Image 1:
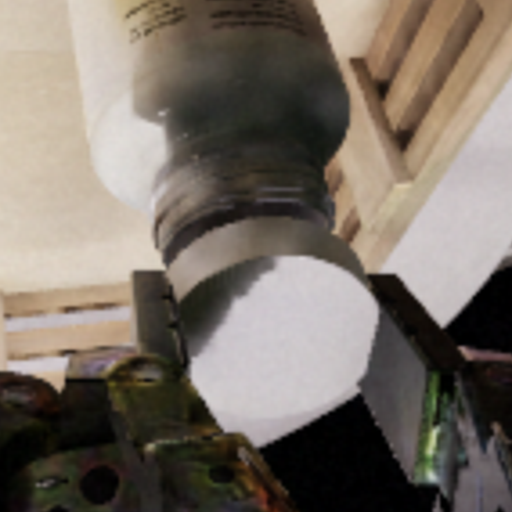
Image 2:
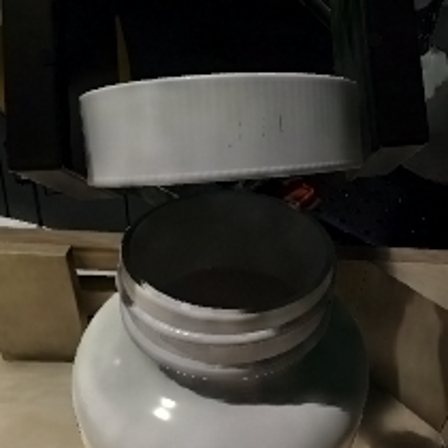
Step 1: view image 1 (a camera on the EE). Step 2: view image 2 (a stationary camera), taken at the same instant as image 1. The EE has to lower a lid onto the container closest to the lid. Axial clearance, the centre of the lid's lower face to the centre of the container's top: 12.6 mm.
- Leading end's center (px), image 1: x=261, y=302
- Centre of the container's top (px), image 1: x=247, y=244
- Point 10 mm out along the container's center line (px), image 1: x=258, y=289
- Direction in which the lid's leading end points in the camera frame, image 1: [0.01, -0.53, 0.85]
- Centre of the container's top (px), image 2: x=230, y=240
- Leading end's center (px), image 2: x=232, y=173
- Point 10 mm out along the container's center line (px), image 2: x=231, y=188
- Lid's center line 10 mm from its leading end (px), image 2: x=225, y=105
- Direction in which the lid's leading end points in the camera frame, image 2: [0.07, 0.98, 0.17]
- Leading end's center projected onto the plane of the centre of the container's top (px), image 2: x=230, y=241
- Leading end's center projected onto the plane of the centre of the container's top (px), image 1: x=246, y=245
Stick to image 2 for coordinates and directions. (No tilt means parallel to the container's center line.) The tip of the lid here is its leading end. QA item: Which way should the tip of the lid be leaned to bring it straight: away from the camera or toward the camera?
The tip should be leaned 25° away from the camera.
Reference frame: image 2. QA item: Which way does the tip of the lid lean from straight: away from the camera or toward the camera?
The tip leans 25° toward the camera.
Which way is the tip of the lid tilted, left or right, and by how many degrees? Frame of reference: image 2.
Right, 7 degrees
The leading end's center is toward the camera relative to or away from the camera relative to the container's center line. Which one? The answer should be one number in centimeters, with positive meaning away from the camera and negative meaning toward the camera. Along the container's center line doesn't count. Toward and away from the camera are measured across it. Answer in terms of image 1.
0.0
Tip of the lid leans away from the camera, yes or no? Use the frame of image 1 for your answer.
Yes
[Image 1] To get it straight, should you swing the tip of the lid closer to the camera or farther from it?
closer
